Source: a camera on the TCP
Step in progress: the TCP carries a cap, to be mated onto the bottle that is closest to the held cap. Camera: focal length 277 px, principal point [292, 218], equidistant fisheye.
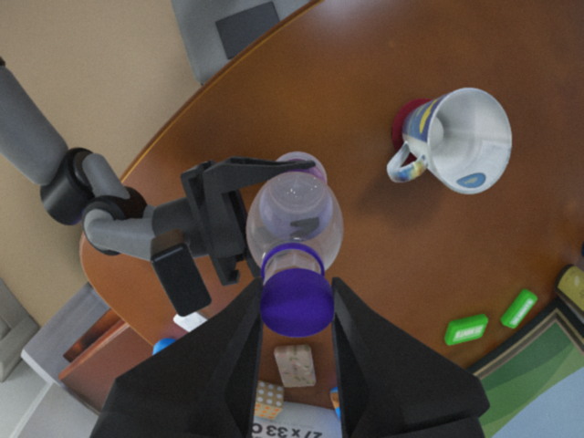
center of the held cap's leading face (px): [297, 296]
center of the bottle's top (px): [292, 287]
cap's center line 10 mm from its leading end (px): [297, 312]
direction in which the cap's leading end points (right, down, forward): [0.01, -0.43, 0.90]
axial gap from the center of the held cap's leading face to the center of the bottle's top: 0.0026 m
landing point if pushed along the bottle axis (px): [297, 292]
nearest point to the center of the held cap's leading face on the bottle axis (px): [291, 290]
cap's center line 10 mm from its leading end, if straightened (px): [296, 311]
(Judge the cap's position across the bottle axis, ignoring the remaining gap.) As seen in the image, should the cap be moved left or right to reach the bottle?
Left
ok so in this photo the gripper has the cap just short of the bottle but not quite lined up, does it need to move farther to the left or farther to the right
farther to the left
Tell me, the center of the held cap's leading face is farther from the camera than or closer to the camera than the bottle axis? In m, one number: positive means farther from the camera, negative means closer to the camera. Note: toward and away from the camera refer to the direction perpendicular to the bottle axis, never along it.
0.0027
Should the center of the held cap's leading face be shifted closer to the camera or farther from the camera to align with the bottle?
closer
